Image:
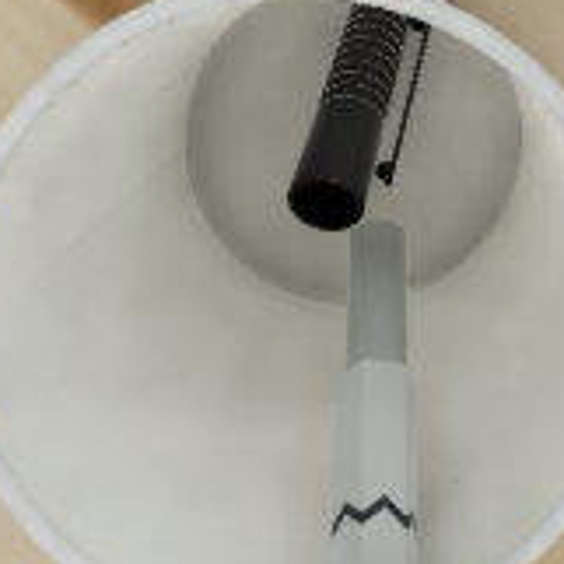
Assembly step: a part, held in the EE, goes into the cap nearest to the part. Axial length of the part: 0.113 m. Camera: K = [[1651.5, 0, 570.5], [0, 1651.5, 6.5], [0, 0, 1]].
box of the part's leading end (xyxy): [348, 220, 407, 259]
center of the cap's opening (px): (325, 205)
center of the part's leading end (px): (378, 239)
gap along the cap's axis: 6 mm
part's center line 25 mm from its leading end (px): (376, 373)
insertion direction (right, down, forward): [0.10, -0.64, 0.76]
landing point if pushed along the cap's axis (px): (385, 210)
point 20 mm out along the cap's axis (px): (296, 304)
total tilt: 10 degrees
